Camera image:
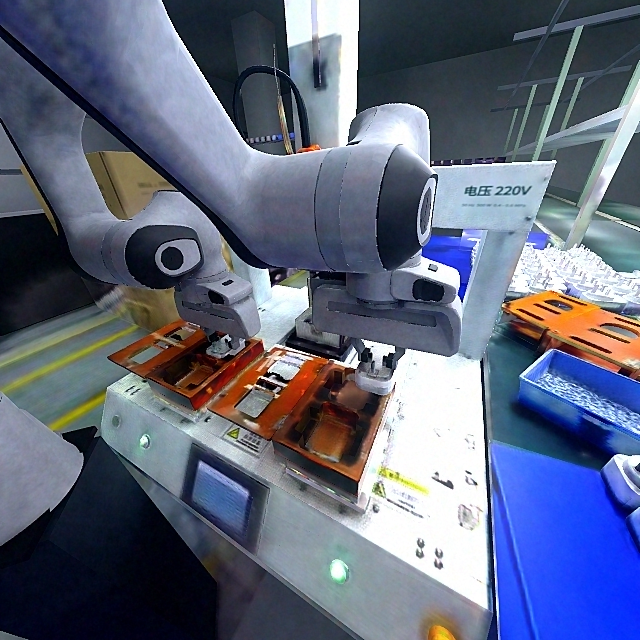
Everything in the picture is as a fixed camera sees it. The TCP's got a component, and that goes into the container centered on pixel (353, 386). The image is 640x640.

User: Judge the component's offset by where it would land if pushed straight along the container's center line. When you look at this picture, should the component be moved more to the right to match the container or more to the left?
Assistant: left

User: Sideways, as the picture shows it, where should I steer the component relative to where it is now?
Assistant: Further left

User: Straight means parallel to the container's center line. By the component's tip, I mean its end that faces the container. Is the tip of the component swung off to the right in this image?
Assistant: Yes.

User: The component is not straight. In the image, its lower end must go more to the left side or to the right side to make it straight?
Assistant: left

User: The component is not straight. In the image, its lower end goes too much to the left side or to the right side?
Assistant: right
